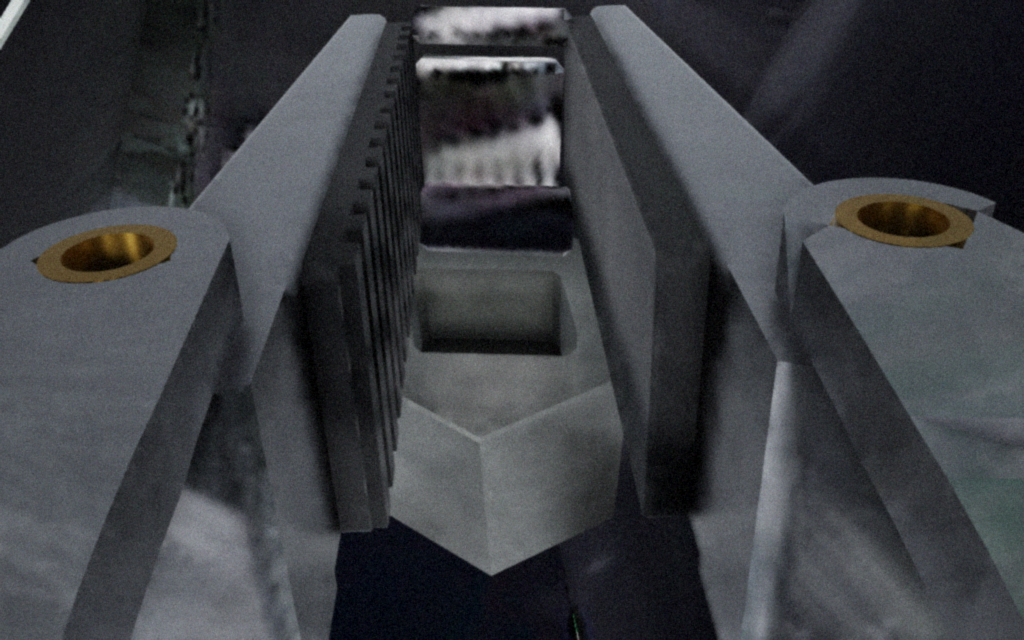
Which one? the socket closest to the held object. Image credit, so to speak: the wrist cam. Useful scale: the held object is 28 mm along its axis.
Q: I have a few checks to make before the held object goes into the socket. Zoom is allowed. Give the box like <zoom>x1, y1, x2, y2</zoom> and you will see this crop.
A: <zoom>170, 0, 780, 610</zoom>
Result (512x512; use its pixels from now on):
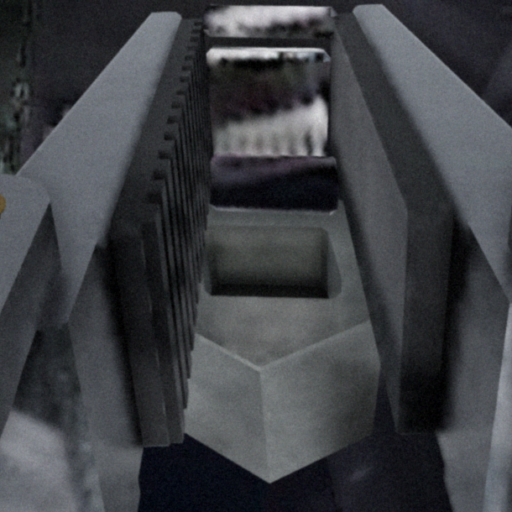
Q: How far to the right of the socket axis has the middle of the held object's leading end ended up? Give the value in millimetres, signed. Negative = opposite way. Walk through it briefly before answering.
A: Leading end at (270, 204), socket at (269, 260)
Gap along the axis ≈ 12.3 mm
Pushed straight in, it lands at (273, 260)
Its miss has a component of 4.0 px to the right
Scale that way ≈ 6.28 px/mm
Offset = 4.0 / 6.28 = 0.6 mm
Answer: 0.6
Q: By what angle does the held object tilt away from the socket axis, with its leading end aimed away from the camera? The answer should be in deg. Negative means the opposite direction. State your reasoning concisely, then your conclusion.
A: If it were straight, the held object would be seen about 46° from end-on
It's seen about 69° from end-on
Its back end leans 69 - 46 = 23° further from the camera, so its leading end points nearer to the camera
Answer: -23
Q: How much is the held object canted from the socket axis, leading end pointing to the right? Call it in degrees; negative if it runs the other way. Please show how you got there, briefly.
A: Leading end at (270, 204)
20 mm back along its center line: (272, 67)
If it were straight, that would be at (264, 92)
The difference has a component of 10.0 px to the right
At about 7.53 px/mm, that's 10.0 / 7.53 = 1.3 mm
Its back end leans asin(1.3 / 20) = 4° that way, so its leading end points to the left
Answer: -4
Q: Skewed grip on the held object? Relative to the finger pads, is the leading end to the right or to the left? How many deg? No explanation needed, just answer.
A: left, 3°
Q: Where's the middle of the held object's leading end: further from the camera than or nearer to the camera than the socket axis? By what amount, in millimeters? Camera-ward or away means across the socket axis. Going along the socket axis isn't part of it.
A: nearer, 0.1 mm
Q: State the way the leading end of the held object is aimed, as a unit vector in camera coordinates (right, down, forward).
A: [-0.02, 0.91, 0.42]
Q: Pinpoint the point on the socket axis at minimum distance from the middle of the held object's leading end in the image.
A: (266, 204)
